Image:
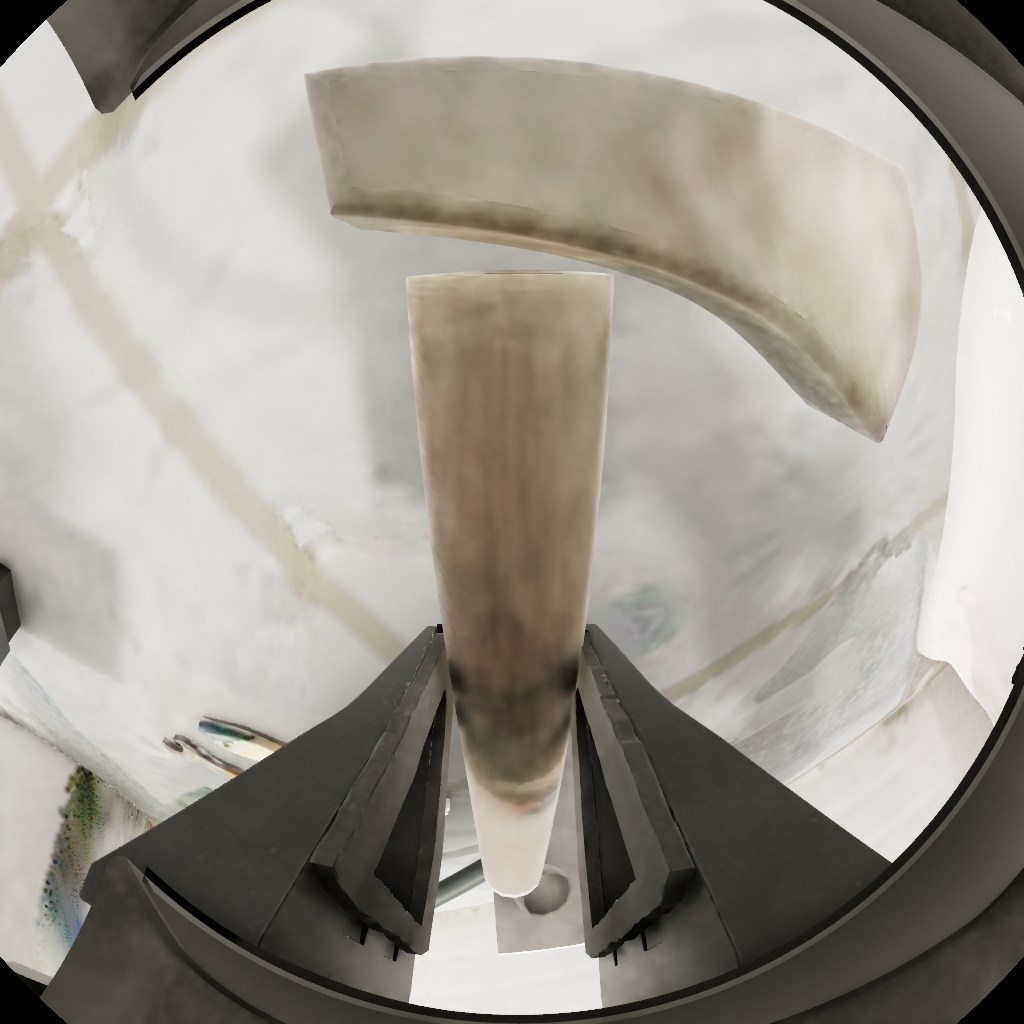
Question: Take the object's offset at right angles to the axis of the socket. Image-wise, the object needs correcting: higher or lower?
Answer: Lower
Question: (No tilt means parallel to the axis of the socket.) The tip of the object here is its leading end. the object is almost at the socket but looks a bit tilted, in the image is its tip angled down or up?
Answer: its tip is angled down.
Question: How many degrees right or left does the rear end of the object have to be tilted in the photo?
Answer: 12.5° left.
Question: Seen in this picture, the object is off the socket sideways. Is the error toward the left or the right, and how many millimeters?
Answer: Toward the left, 9.8 mm
